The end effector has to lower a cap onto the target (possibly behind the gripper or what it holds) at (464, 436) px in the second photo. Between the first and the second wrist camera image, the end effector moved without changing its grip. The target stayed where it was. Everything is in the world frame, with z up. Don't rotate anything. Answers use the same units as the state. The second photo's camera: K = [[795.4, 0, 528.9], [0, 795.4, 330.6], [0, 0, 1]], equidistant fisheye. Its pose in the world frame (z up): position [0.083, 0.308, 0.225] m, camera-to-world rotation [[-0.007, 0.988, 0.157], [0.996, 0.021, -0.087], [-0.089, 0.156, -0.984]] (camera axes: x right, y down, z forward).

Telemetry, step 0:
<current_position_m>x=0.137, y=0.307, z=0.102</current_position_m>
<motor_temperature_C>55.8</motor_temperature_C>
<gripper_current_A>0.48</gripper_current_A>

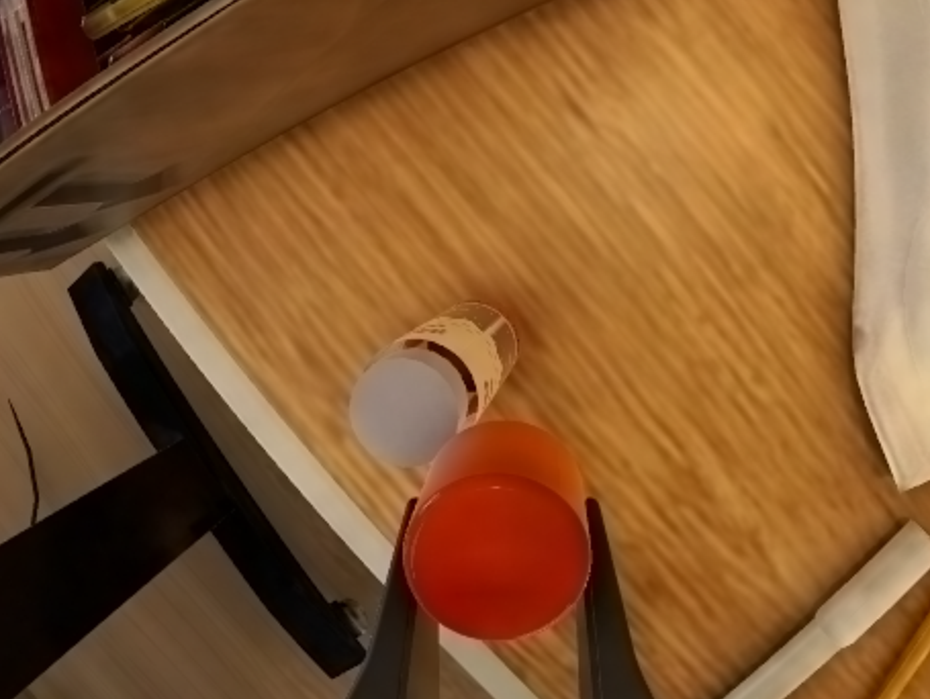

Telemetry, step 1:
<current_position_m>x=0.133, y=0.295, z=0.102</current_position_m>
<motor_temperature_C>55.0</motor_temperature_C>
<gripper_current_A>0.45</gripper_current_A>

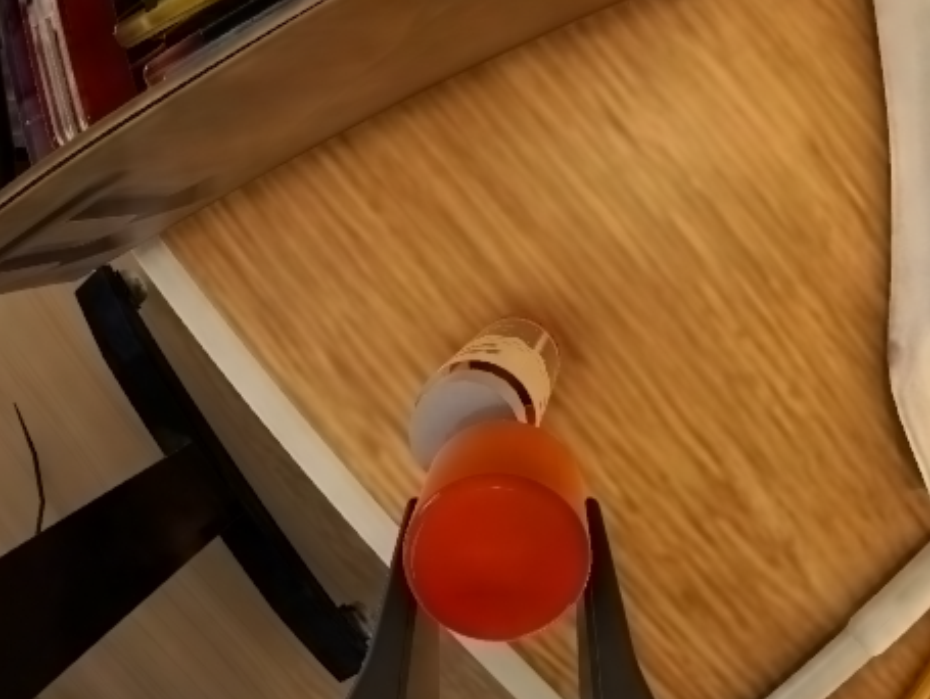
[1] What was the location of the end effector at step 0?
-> x=0.137, y=0.307, z=0.102
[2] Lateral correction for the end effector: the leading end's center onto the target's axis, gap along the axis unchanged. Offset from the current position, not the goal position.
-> x=-0.005, y=-0.010, z=0.000
